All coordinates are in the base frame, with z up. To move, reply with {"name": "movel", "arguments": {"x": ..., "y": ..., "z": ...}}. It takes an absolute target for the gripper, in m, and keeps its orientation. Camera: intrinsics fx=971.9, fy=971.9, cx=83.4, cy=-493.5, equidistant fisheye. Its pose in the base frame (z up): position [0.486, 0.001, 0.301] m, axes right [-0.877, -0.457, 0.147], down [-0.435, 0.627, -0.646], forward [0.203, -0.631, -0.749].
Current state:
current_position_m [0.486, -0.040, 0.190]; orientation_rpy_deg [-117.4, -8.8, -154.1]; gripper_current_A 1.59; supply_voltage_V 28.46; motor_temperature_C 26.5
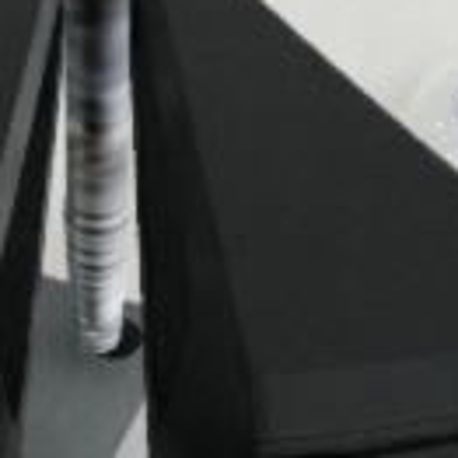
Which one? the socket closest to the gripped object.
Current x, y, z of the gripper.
[0.486, -0.040, 0.190]
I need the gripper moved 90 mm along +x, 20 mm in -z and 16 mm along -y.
{"name": "movel", "arguments": {"x": 0.576, "y": -0.056, "z": 0.170}}
